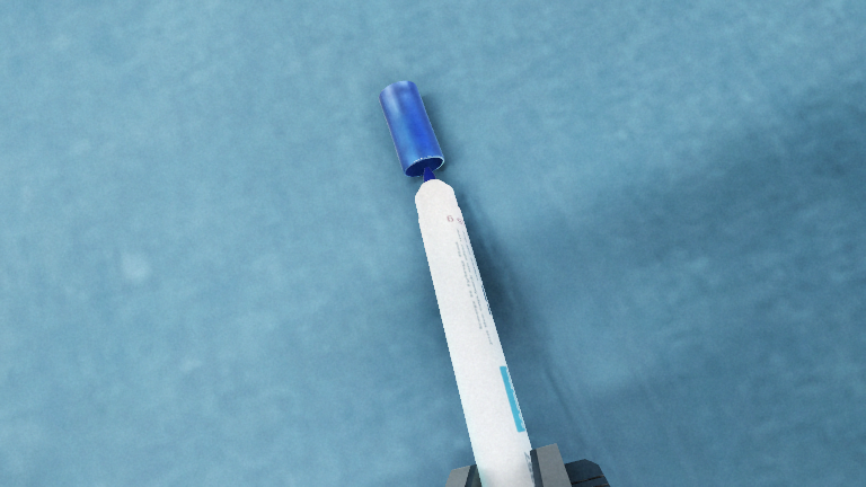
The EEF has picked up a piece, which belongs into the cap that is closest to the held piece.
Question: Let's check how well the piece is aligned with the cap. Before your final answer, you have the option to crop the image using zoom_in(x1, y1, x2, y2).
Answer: zoom_in(370, 110, 500, 240)
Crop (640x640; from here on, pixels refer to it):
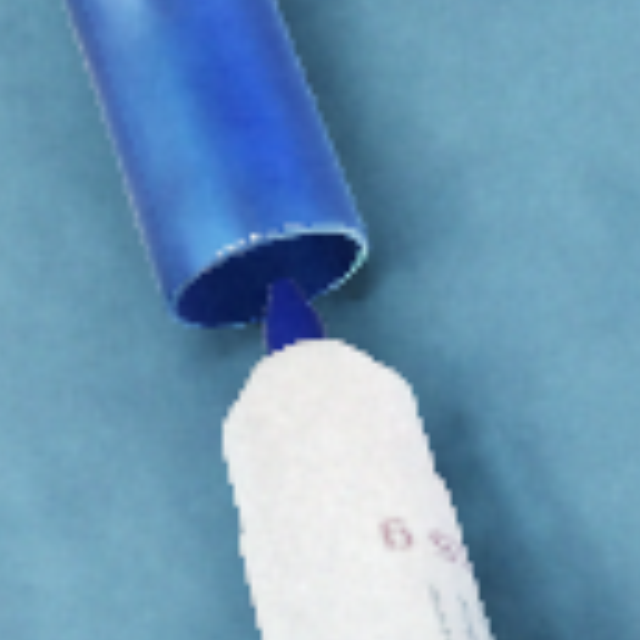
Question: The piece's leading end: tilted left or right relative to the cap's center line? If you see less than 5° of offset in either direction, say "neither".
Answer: neither
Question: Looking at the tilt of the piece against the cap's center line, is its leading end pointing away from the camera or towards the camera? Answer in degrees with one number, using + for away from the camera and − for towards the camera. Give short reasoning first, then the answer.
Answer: If it were straight, the piece would be seen about 70° from end-on
It's seen about 51° from end-on
Its tail end leans 70 - 51 = 19° towards the camera, so its leading end points away from the camera
Answer: 19
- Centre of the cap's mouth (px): (268, 280)
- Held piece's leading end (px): (282, 288)
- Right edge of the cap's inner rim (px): (360, 247)
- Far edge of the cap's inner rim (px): (280, 312)
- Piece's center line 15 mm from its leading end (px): (328, 459)
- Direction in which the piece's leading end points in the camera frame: [-0.21, -0.85, 0.49]
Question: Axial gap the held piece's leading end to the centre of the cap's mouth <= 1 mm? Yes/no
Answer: Yes
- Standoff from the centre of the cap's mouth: 0.9 mm
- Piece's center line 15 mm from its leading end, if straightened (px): (351, 482)
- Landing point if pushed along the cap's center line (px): (278, 276)
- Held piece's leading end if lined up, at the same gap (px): (272, 291)
